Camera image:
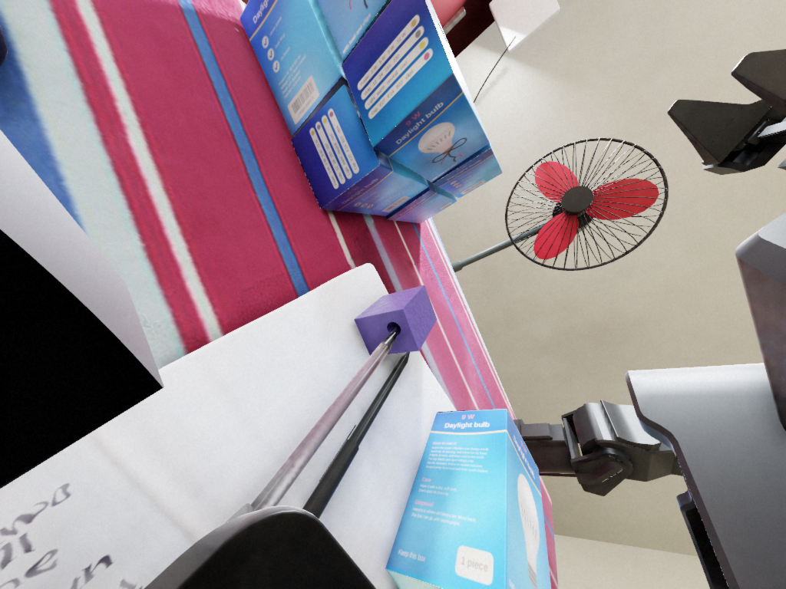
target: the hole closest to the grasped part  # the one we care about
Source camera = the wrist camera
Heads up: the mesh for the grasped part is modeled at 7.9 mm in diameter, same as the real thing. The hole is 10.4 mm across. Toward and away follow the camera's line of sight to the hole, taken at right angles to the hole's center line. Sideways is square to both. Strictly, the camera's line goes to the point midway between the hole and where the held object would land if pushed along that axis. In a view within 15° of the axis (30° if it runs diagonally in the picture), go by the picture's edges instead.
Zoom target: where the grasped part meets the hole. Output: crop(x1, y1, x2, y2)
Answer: crop(340, 290, 440, 390)
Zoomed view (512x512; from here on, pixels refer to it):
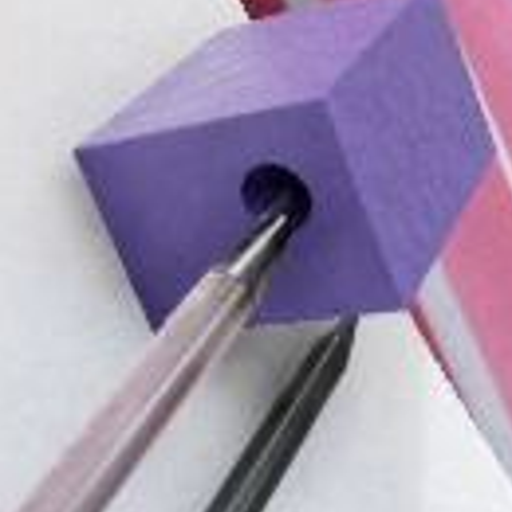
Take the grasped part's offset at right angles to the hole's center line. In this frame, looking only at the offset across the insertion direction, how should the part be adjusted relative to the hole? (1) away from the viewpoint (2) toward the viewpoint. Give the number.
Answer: 2
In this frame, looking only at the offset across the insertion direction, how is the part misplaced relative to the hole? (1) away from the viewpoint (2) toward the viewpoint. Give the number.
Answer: 1
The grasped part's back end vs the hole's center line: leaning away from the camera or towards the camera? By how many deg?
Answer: away, 4°
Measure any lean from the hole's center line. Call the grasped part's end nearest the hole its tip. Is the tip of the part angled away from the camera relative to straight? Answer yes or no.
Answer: no
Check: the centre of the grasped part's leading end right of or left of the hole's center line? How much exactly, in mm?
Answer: right, 2.7 mm
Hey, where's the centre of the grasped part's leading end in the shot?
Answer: (282, 222)
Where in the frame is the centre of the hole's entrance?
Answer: (276, 198)
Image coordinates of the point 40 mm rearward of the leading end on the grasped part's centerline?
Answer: (129, 421)
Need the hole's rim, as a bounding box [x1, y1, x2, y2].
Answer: [241, 164, 312, 232]
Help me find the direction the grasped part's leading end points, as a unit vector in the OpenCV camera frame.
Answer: [0.42, -0.41, 0.81]
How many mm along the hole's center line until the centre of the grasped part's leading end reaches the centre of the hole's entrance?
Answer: 0.8 mm
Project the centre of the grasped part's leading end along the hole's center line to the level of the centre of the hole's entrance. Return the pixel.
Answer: (285, 219)
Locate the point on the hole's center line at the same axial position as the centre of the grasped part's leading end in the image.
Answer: (274, 201)
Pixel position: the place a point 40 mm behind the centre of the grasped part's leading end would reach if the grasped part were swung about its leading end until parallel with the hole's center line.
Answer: (134, 404)
